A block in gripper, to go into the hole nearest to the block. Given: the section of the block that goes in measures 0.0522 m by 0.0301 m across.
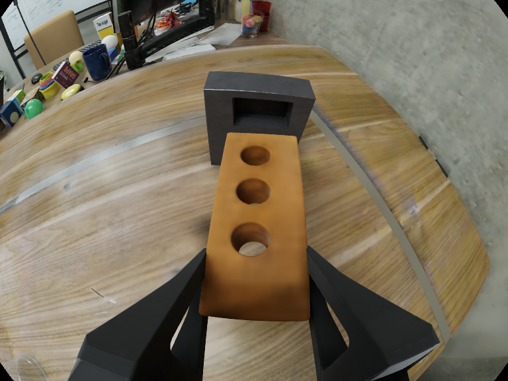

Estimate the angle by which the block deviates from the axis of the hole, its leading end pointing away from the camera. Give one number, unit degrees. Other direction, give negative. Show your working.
If it were straight, the block would be seen about 49° from end-on
It's seen about 44° from end-on
Its rear end leans 49 - 44 = 5° towards the camera, so its leading end points away from the camera
So: 5
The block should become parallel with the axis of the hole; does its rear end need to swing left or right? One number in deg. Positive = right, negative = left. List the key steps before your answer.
Leading end at (262, 148)
50 mm back along its center line: (259, 204)
If it were straight, that would be at (264, 208)
The difference has a component of 4.3 px left
At about 1.59 px/mm, that's 4.3 / 1.59 = 2.7 mm
Its rear end leans asin(2.7 / 50) = 3° that way, so its leading end points right
So: 3
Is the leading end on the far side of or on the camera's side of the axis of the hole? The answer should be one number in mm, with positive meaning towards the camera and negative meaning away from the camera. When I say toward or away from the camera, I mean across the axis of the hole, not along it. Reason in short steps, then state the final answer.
Leading end at (262, 148), hole at (262, 114)
Gap along the axis ≈ 50.7 mm
Pushed straight in, it lands at (260, 106)
Its miss has a component of 7.3 px towards the camera
Scale that way ≈ 0.81 px/mm
Offset = 7.3 / 0.81 = 9.0 mm
So: 9.0
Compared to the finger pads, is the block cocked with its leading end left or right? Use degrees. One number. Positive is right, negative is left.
4
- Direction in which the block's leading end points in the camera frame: [0.06, -0.82, 0.56]
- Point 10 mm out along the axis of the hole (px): (262, 121)
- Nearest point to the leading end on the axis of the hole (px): (263, 155)
